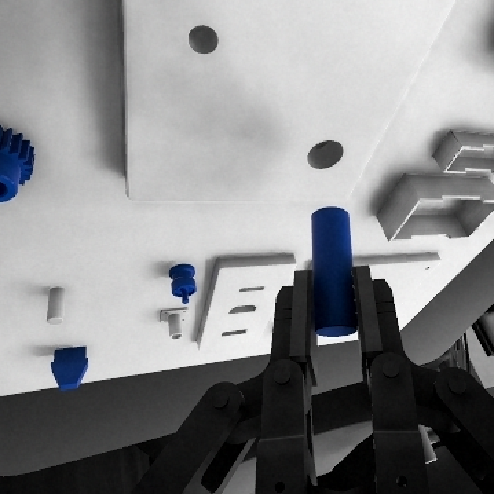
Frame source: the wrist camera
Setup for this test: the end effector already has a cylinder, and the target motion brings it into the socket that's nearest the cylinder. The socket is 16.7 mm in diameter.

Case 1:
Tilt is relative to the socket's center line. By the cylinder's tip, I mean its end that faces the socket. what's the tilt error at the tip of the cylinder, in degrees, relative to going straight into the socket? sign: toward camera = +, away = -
+3°

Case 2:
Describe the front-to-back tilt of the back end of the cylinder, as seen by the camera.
Leaning away from the camera

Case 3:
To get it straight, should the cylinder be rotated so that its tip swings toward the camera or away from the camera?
Away from the camera

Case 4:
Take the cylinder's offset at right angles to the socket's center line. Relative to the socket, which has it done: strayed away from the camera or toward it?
away

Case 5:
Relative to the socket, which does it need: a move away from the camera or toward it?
toward

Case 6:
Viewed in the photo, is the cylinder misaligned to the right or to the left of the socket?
Left

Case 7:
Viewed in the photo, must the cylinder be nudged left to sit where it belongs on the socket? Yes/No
No

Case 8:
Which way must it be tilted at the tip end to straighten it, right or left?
left

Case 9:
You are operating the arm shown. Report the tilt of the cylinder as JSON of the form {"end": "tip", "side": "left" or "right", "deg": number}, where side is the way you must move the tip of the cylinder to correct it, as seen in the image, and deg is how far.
{"end": "tip", "side": "left", "deg": 16}

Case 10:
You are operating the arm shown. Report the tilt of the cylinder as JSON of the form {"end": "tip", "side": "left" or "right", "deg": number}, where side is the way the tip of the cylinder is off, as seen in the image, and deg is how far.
{"end": "tip", "side": "right", "deg": 16}
